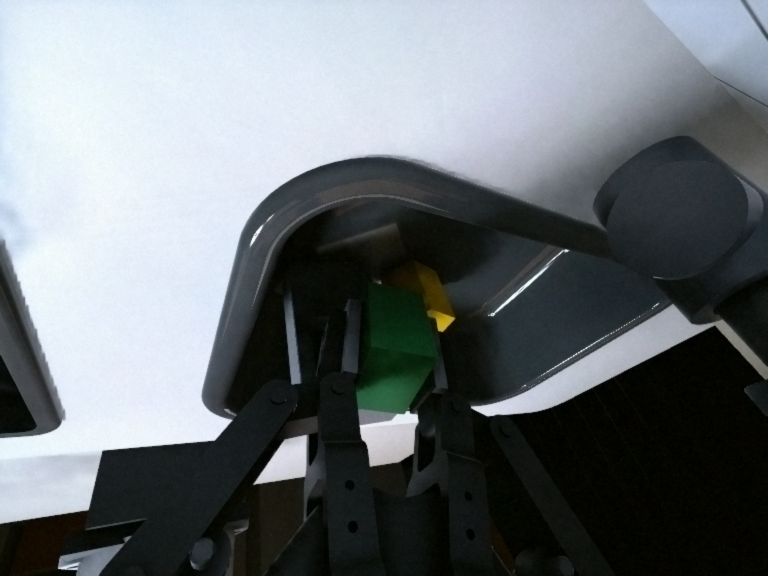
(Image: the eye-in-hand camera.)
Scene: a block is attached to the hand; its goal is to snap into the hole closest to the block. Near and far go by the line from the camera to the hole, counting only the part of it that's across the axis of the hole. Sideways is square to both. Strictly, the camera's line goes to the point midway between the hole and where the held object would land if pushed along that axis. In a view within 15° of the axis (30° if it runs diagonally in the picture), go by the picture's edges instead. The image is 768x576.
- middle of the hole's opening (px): (342, 350)
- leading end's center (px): (372, 374)
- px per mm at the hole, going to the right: 2.0
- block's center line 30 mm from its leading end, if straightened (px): (395, 340)
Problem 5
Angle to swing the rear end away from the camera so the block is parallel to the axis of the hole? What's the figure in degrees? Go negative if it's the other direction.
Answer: -11
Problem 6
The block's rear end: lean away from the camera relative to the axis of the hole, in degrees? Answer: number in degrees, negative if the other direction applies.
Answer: +11
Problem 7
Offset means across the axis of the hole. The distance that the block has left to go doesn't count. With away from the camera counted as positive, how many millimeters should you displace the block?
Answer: 8.0 mm
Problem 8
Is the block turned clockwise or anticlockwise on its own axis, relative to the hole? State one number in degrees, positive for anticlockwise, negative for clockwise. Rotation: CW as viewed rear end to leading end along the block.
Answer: -14
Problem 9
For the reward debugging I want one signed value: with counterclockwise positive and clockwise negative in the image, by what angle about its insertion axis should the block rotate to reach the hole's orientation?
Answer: 14°
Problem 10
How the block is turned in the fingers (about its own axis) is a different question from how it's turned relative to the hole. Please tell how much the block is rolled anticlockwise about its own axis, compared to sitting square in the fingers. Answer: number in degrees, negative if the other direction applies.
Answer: +1
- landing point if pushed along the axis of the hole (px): (367, 381)
